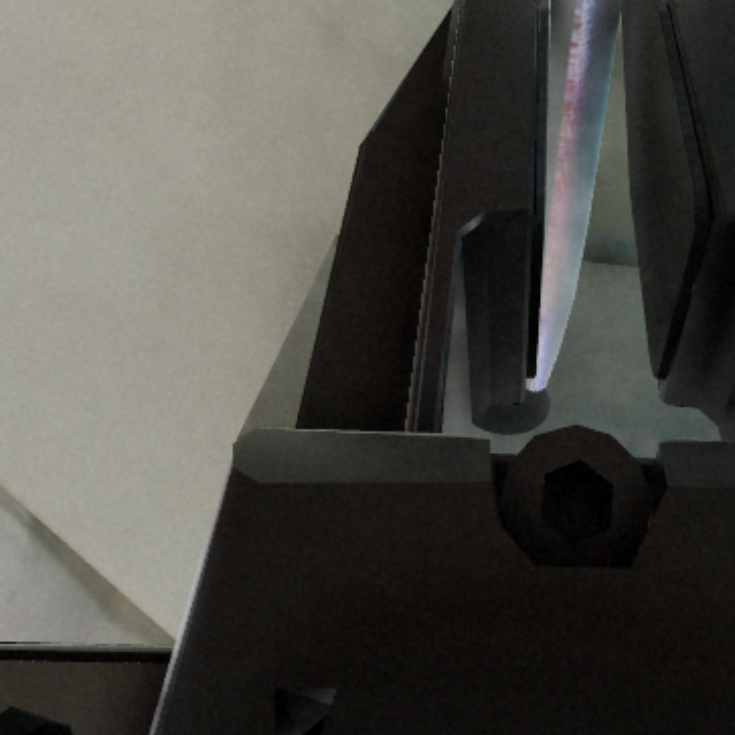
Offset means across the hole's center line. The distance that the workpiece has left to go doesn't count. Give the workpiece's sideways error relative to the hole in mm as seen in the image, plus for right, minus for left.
+4 mm
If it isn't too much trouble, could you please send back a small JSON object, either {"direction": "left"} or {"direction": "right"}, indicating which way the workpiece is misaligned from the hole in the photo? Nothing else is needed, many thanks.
{"direction": "right"}
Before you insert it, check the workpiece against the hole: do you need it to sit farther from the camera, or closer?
Farther
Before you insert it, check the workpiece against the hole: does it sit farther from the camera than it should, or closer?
Closer
